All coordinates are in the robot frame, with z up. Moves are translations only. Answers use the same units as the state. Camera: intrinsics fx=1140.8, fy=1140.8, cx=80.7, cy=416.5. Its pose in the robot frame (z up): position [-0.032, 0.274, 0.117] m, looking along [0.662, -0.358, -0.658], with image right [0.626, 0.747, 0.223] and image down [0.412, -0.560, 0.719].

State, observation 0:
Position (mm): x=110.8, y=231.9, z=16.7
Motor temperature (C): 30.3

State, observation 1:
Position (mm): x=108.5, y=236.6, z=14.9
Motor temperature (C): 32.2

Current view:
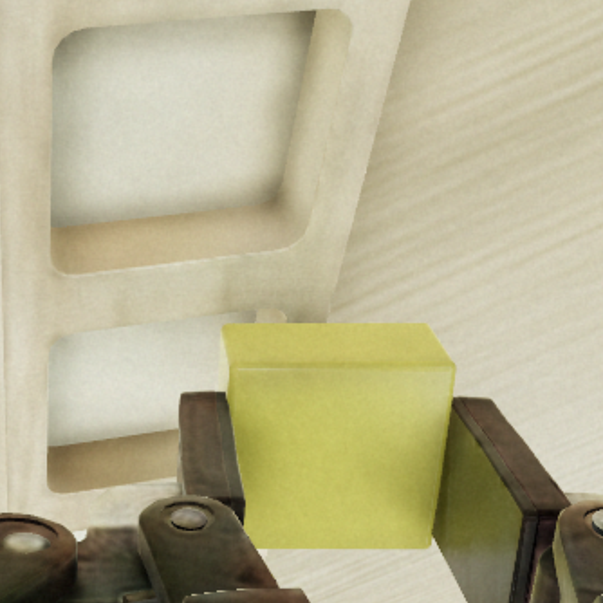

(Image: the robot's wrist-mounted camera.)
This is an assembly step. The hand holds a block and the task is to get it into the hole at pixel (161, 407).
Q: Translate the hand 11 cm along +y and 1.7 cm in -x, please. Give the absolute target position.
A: x=91.5, y=346.6, z=14.9

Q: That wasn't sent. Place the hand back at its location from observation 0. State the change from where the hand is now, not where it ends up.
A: x=2.3, y=-4.7, z=1.8

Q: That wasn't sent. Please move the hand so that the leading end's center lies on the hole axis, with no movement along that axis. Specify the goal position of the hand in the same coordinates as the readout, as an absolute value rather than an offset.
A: x=101.5, y=215.0, z=14.9
